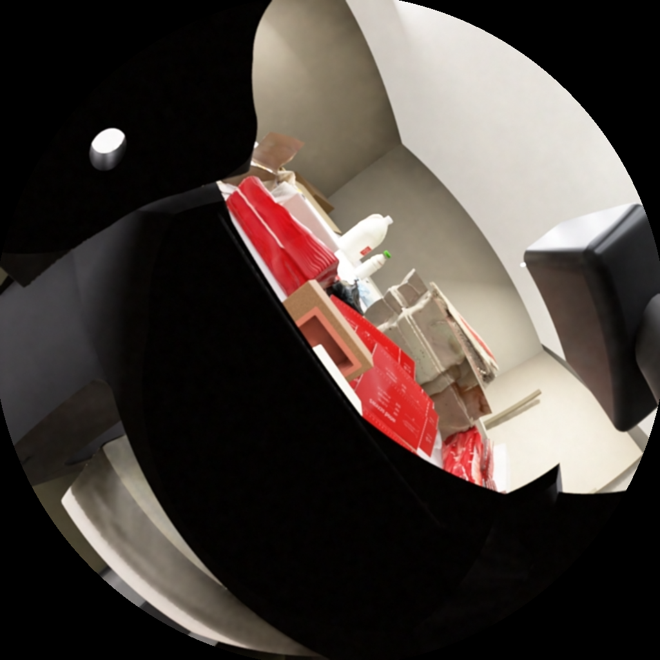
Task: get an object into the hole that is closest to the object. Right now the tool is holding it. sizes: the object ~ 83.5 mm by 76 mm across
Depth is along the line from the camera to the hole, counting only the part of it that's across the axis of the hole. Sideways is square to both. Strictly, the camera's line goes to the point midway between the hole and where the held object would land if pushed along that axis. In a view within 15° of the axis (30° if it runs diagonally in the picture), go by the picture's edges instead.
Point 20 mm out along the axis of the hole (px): (304, 365)
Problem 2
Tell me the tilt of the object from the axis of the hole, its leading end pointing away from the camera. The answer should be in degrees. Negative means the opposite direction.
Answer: 13
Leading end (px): (309, 394)
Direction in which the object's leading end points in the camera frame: [0.09, 0.00, 1.00]
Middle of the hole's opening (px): (307, 359)
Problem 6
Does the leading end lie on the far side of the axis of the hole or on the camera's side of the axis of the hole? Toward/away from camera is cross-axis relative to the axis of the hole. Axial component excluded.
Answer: Far side
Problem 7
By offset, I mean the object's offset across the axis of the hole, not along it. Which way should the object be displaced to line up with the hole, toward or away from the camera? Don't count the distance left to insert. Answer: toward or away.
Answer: toward
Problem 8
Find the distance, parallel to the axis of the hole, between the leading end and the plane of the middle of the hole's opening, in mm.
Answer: Hard to tell at this size: probably 33 to 63 mm. A closer look would settle it.
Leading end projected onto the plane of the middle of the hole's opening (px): (316, 376)
